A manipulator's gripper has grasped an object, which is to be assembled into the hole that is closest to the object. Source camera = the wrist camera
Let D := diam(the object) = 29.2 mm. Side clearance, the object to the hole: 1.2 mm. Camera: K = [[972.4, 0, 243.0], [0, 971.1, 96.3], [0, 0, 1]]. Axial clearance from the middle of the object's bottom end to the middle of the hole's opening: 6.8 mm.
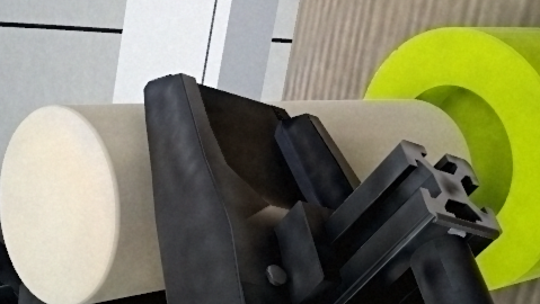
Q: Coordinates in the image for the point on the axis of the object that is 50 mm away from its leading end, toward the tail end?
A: (246, 185)
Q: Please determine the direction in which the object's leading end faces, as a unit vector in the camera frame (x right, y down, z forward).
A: [0.70, -0.01, 0.72]
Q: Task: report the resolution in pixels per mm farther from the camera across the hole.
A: 3.8
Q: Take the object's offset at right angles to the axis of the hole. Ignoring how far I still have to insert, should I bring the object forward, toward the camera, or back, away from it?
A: I should bring it forward.
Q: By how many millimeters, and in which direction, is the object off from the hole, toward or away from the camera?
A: 4.5 mm away from the camera
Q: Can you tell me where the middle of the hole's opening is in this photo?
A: (449, 159)
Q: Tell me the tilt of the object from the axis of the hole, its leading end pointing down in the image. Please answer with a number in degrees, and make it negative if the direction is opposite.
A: 1
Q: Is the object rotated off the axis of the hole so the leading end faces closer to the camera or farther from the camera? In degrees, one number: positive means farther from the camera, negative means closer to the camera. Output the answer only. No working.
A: 7
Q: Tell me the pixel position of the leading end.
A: (412, 168)
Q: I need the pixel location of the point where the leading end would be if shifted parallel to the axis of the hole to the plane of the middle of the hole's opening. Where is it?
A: (433, 165)
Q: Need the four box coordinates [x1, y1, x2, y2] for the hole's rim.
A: [393, 85, 512, 234]
